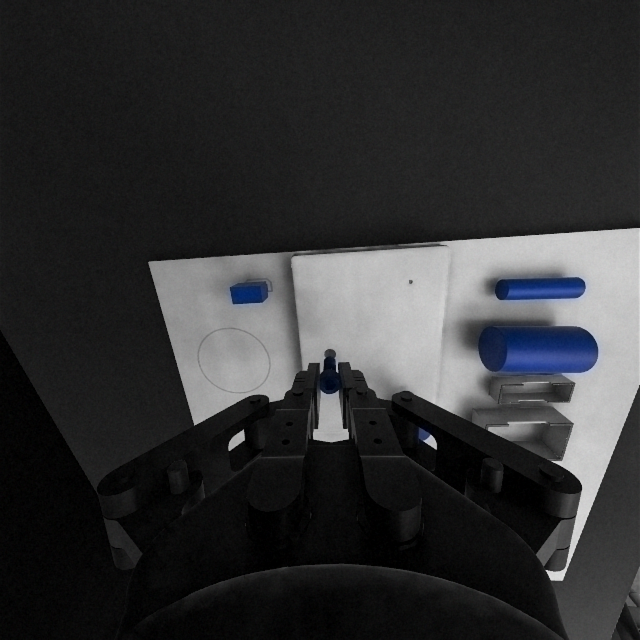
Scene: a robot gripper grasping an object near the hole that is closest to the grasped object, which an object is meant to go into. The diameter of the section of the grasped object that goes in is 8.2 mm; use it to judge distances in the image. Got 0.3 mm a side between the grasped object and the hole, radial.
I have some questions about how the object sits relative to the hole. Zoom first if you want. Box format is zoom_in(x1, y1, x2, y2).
zoom_in(280, 300, 380, 400)
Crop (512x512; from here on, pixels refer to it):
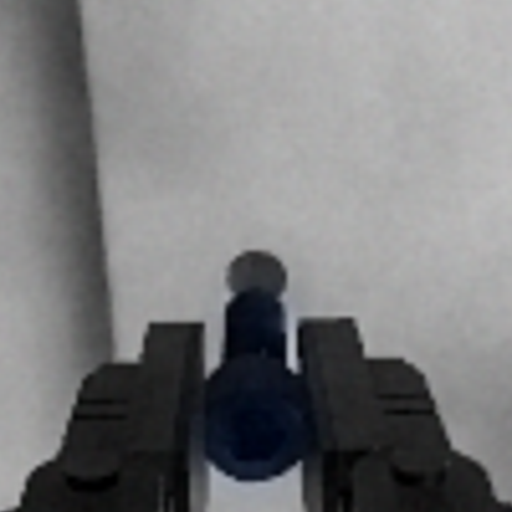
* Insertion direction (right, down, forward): [0.05, -0.33, 0.94]
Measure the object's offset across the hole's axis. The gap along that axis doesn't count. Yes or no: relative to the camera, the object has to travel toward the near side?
No
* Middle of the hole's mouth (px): (256, 278)
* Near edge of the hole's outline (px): (256, 251)
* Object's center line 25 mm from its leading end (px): (253, 422)
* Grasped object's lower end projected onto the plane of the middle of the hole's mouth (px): (256, 252)
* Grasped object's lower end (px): (255, 314)
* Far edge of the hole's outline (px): (255, 305)
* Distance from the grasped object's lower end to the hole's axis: 0.43 cm
